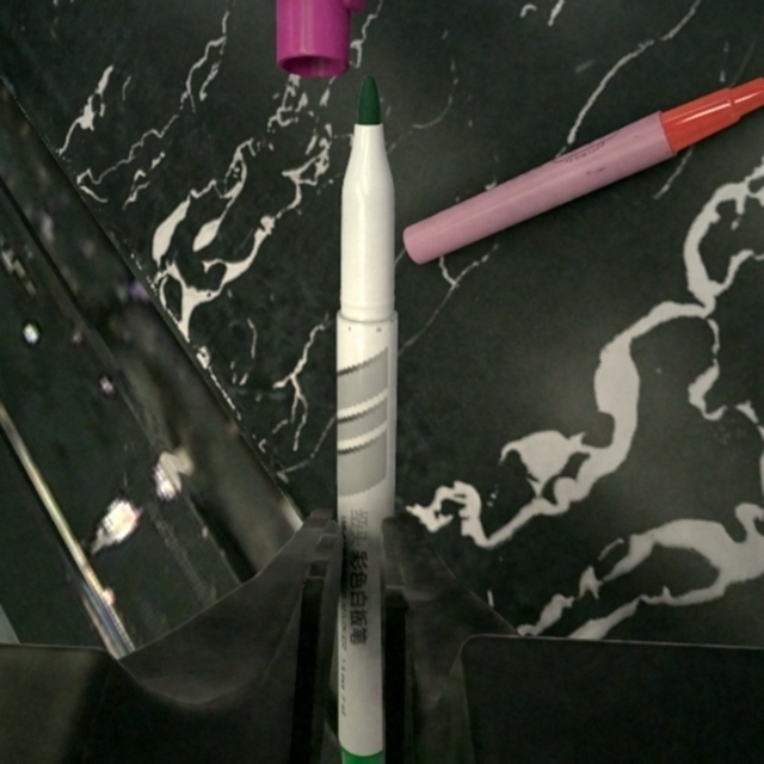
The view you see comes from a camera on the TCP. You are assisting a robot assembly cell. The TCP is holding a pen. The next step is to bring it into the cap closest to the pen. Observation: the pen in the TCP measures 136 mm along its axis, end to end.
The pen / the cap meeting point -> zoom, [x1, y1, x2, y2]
[220, 10, 480, 270]
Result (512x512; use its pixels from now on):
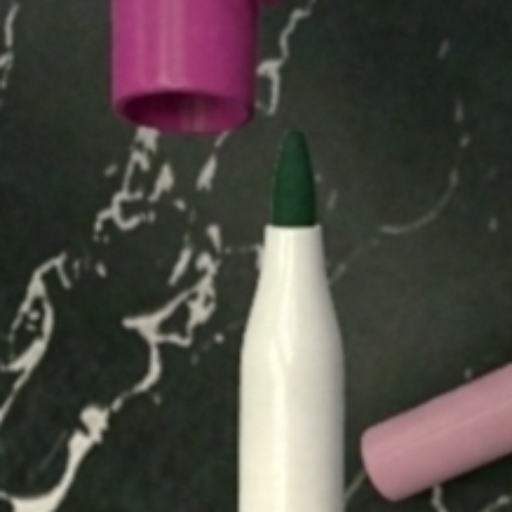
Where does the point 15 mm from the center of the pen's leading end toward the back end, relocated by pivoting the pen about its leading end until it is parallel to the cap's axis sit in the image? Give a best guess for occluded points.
[290, 336]
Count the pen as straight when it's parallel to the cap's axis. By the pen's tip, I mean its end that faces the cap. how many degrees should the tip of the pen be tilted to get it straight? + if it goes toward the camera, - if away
-19°
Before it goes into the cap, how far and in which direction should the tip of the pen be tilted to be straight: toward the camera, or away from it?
19° away from the camera
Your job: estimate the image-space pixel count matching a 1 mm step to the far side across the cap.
4.3
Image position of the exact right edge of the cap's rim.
[246, 114]
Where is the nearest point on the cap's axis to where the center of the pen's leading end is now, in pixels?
[184, 141]
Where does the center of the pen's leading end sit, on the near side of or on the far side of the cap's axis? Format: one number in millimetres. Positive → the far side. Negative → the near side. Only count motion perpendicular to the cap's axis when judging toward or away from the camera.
-4.1
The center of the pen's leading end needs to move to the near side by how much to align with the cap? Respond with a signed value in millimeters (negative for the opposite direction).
-4.1
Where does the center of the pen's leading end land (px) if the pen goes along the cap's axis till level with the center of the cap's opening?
[294, 98]
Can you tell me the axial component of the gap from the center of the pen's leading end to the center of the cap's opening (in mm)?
2.1
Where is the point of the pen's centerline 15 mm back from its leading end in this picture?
[292, 336]
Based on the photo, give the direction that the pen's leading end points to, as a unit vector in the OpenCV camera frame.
[0.01, -0.92, -0.39]
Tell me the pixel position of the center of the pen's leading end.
[294, 128]
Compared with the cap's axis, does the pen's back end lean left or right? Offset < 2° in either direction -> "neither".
neither
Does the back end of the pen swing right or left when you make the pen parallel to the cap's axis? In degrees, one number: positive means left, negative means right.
1
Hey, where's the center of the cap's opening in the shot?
[184, 112]
